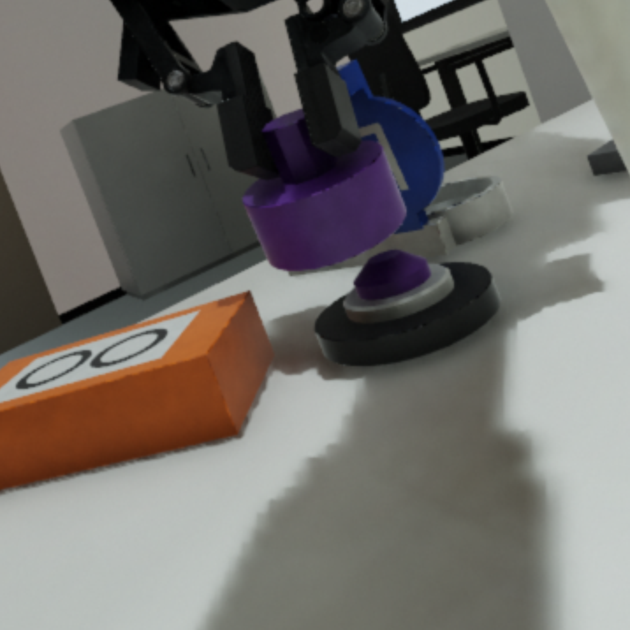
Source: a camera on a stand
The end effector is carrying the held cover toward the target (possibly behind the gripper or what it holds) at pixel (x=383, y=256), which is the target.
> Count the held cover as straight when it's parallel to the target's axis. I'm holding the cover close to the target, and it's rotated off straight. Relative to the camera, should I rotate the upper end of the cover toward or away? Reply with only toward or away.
away
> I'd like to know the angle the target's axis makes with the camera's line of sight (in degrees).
76°
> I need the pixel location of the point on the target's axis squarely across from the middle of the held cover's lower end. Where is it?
x=370, y=219
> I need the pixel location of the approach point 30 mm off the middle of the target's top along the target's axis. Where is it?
x=344, y=149
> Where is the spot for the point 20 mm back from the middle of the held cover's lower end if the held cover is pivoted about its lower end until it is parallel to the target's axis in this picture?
x=308, y=161
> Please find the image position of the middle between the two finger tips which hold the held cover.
x=297, y=158
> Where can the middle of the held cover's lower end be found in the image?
x=335, y=233
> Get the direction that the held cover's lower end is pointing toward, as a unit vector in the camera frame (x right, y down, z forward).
[0.39, 0.90, 0.21]
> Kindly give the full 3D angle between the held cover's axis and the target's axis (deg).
9°
